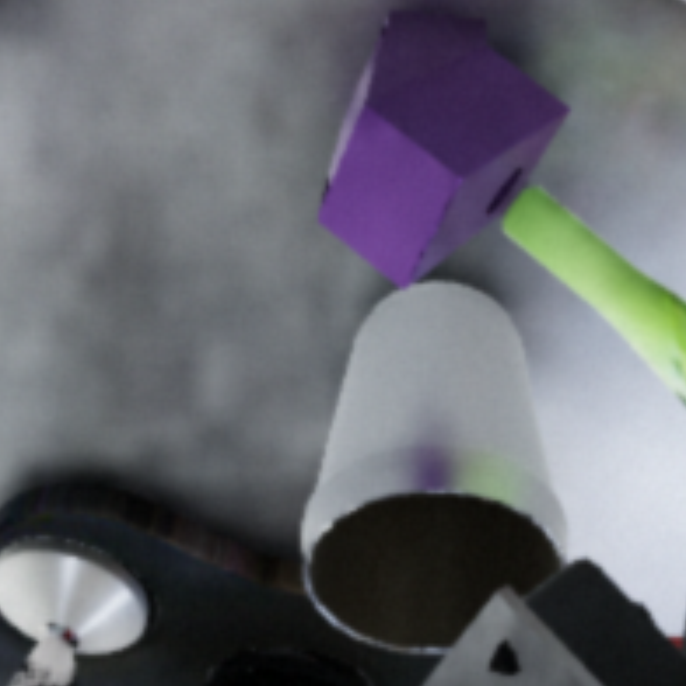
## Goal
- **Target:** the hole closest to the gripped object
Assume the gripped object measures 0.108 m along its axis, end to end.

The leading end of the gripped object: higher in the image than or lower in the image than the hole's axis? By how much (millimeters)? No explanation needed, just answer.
0.6 mm lower
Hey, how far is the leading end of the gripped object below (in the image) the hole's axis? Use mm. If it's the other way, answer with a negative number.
0.6
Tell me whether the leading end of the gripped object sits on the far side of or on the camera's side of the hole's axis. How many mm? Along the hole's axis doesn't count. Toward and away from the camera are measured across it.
Hard to tell from this view: somewhere between 1.0 mm to the far side and 15.0 mm to the far side. A closer look or another angle would help.
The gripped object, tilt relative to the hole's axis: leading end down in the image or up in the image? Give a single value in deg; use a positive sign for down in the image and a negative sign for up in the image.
-2
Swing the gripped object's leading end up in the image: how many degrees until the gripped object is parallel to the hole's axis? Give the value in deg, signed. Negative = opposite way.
-2
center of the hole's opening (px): (504, 191)
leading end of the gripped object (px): (513, 202)
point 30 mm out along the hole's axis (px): (622, 285)
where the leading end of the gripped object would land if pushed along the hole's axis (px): (504, 195)
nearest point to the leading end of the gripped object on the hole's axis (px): (512, 198)
